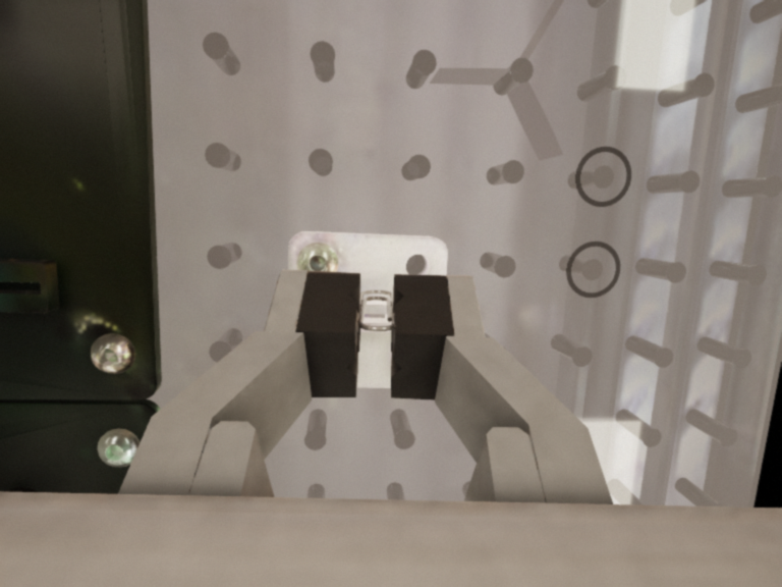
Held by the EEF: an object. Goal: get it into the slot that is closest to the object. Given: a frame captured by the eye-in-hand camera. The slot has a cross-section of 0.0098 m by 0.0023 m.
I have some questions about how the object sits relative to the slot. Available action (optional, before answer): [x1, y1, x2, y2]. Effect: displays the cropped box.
[310, 230, 430, 350]
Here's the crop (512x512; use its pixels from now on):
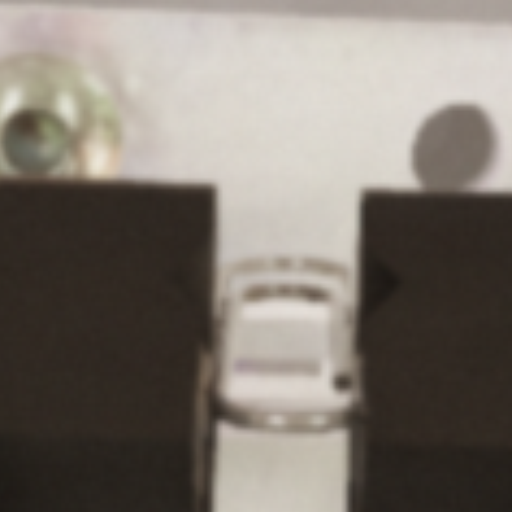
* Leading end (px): (288, 263)
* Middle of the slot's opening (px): (248, 379)
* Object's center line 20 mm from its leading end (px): (283, 342)
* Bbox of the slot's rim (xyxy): [162, 357, 334, 400]
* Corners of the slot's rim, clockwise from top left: (163, 357), (334, 361), (332, 400), (162, 397)
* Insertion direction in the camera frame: [-0.10, -0.17, 0.98]
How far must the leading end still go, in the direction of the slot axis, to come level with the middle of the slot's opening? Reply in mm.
Unclear from nearly end-on: about 0 to 10 mm. A look from the side would settle it.
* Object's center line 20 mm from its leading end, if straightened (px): (320, 338)
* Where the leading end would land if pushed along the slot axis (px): (284, 253)
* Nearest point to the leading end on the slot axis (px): (251, 392)
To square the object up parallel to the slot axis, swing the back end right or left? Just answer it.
Right
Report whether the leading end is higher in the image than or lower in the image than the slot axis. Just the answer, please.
Higher
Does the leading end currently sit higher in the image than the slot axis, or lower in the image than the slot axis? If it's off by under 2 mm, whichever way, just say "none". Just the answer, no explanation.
Higher
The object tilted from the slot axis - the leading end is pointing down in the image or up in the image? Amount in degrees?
0°
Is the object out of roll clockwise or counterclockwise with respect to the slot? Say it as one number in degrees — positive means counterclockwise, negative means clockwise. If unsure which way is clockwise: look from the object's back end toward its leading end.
1
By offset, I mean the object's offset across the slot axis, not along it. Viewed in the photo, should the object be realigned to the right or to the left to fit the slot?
Left
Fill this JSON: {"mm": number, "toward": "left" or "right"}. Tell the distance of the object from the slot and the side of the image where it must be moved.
{"mm": 2, "toward": "left"}
